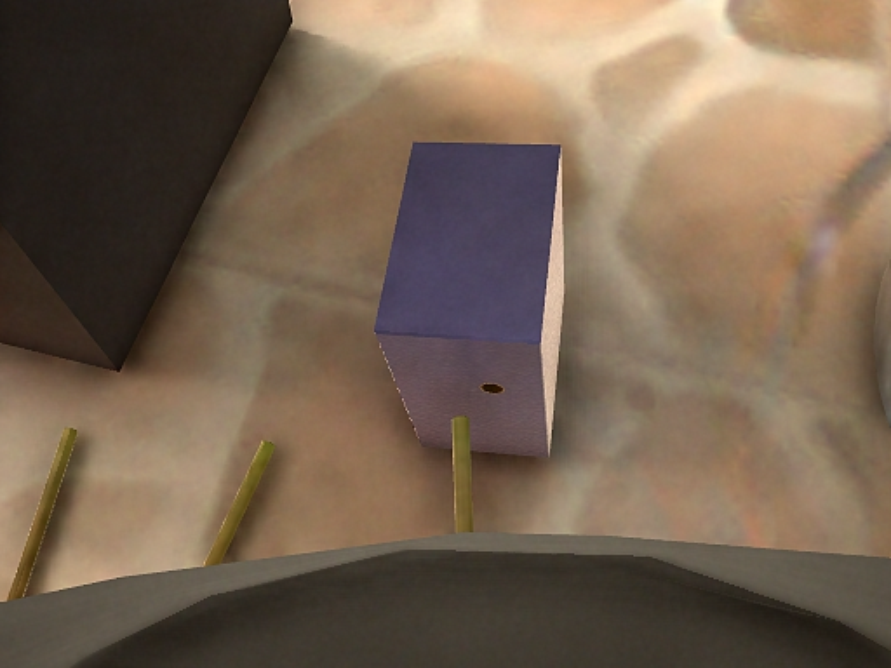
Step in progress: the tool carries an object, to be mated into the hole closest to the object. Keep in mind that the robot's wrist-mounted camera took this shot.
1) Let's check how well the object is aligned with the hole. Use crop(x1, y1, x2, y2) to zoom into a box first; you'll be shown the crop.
crop(380, 350, 560, 530)
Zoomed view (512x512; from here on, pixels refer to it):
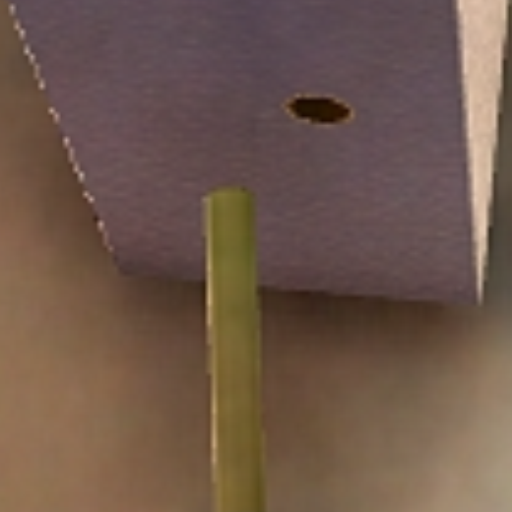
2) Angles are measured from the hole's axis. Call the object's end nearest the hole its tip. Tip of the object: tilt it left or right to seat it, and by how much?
Right by 9°
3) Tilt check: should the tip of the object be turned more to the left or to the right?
right
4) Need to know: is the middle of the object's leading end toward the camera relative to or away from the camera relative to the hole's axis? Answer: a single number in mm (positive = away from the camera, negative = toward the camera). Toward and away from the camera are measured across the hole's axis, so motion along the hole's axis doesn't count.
5.2
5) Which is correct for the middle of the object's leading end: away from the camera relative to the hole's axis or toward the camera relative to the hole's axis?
away
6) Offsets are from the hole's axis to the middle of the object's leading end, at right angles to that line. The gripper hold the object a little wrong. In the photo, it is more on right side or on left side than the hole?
Left side
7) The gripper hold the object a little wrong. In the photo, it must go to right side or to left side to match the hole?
Right side
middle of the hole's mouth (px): (319, 109)
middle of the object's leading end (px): (229, 196)
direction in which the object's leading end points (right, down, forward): [-0.01, -0.88, 0.47]
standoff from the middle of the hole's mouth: 6.0 mm
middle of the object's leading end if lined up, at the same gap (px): (309, 181)
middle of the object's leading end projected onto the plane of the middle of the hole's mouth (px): (240, 126)
